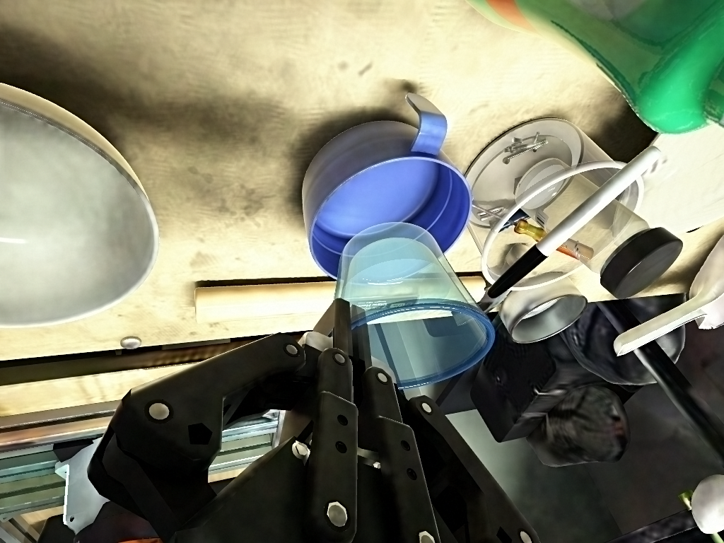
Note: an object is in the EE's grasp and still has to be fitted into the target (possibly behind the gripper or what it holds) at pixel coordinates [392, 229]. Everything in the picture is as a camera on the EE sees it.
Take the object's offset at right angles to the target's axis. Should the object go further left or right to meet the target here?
right
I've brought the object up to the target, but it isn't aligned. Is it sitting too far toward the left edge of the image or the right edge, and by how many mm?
The left edge, 8 mm
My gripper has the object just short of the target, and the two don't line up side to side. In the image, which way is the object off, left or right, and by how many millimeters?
Left, 8 mm
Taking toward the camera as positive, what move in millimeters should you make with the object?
-22 mm
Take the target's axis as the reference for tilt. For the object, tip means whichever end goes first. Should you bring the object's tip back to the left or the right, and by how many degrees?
The left, 9°
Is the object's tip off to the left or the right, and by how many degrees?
The right, 9°
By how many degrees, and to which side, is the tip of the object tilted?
9° to the right
